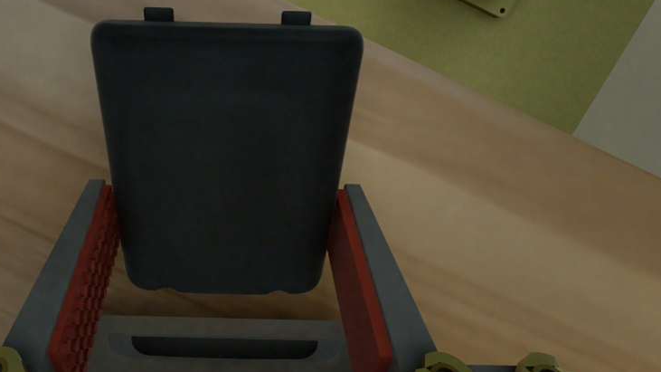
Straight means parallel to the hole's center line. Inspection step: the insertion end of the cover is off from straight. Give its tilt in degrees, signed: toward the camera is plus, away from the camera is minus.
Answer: 3.6°
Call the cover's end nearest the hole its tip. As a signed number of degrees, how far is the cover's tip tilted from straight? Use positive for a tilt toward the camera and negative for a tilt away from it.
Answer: +3.6°
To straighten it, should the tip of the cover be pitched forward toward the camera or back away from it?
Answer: The tip should be pitched back away from the camera.
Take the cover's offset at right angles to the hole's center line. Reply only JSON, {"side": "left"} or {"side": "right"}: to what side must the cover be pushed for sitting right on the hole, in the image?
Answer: {"side": "right"}
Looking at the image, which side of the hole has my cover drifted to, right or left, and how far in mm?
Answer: Left, 0.8 mm
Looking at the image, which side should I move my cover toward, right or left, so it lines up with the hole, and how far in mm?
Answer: Right, 0.8 mm
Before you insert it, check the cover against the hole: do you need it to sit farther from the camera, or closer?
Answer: Closer
